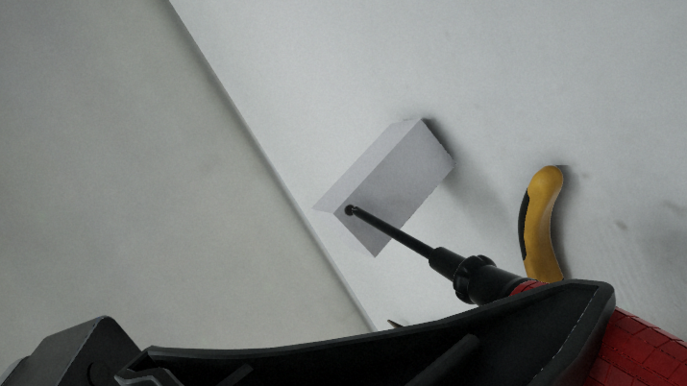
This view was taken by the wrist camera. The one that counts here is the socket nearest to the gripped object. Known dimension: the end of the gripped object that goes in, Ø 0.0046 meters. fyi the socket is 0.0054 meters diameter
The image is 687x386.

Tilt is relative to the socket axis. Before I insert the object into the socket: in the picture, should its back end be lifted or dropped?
Lifted

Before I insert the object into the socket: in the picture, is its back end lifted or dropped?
Dropped

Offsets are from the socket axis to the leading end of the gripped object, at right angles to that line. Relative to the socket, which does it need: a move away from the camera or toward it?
away

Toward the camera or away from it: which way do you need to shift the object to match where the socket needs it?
Away

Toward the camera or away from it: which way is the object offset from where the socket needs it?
Toward

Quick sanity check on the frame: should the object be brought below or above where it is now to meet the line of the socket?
Below

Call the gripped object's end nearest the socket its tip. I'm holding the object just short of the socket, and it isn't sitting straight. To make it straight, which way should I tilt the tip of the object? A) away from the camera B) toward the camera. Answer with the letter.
A

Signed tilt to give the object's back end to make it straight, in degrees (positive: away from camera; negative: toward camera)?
-5°
